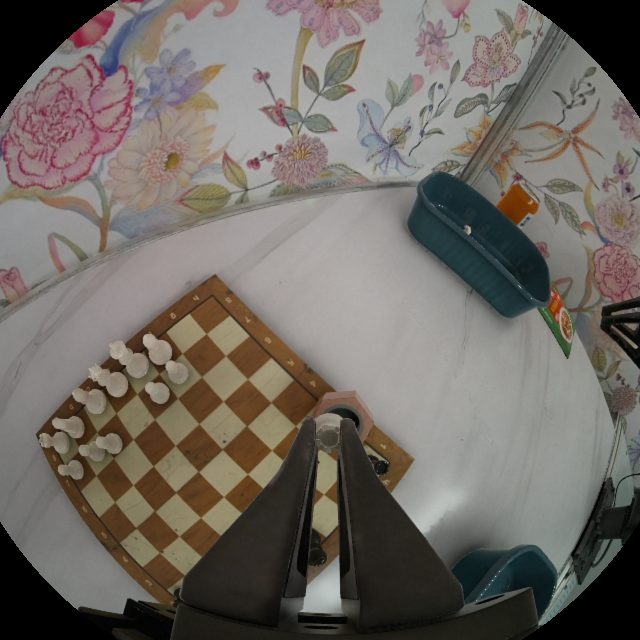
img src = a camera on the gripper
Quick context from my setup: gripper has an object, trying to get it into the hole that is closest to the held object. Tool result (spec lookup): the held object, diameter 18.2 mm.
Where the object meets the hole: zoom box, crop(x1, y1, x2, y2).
crop(240, 330, 410, 500)
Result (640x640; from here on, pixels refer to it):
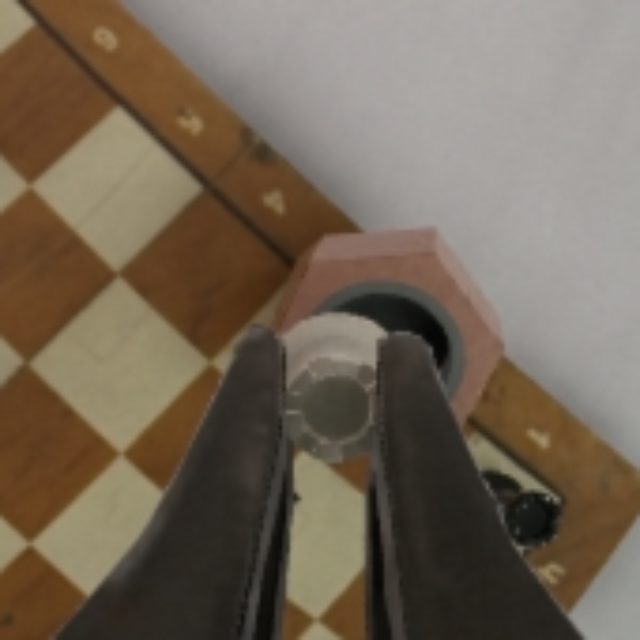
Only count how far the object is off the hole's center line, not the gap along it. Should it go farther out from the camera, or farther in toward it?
Farther out from the camera, 8 mm.
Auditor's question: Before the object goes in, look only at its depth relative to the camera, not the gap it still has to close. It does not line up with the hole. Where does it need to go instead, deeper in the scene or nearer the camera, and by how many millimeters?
Deeper in the scene, 8 mm
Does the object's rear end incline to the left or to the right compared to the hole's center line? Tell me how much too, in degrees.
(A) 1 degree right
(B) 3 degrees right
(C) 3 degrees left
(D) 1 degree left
B
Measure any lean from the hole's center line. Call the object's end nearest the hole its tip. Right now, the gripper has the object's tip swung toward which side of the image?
Left
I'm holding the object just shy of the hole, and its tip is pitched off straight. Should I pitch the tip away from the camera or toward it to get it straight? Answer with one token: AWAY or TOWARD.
TOWARD
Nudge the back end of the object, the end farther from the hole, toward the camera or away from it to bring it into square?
Away from it
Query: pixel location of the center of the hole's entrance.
(380, 360)
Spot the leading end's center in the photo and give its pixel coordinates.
(336, 383)
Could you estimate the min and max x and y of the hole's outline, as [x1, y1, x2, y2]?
[310, 293, 451, 423]
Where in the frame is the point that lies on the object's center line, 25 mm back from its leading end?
(336, 409)
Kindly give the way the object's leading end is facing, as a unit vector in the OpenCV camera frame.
[0.03, 0.32, 0.95]
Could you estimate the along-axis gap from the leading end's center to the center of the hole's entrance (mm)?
36 mm
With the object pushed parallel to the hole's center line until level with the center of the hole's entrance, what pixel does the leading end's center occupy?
(359, 306)
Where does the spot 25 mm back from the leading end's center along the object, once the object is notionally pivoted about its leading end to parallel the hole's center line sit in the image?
(310, 466)
